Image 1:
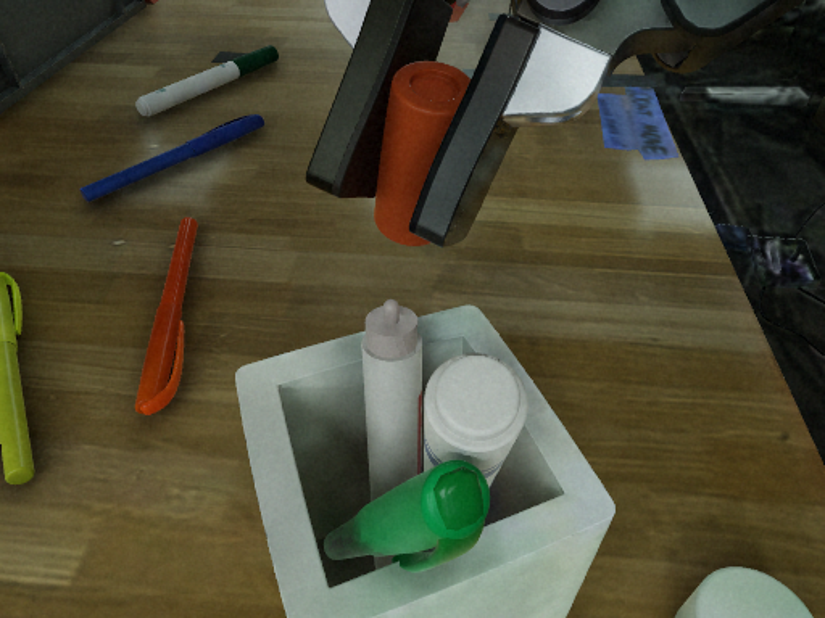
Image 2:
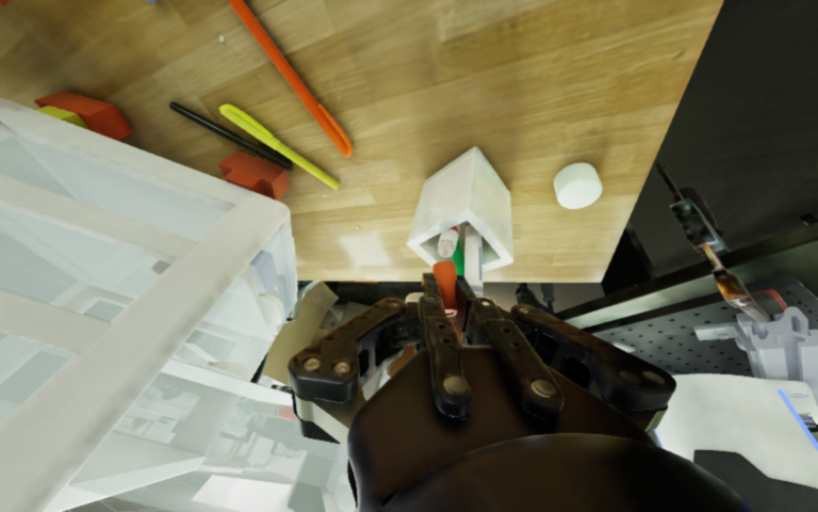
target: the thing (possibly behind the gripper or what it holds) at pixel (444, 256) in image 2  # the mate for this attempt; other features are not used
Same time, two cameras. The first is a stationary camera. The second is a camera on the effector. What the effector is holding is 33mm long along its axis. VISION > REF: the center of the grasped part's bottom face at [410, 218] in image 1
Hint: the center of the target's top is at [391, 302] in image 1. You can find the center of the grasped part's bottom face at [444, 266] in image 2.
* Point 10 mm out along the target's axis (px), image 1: [389, 267]
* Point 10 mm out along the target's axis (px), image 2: [442, 266]
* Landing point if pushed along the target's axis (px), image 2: [447, 248]
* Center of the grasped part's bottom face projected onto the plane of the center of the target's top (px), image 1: [410, 278]

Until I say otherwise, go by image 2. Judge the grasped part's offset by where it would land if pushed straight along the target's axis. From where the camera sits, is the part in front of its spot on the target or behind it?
in front

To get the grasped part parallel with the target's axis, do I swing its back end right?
No

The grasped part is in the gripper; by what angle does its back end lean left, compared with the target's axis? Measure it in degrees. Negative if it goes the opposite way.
-11

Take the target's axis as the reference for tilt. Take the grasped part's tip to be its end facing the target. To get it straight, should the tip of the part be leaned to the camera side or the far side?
Lean it 8° to the far side.

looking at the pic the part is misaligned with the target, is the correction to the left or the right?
to the left

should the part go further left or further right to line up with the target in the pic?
further left
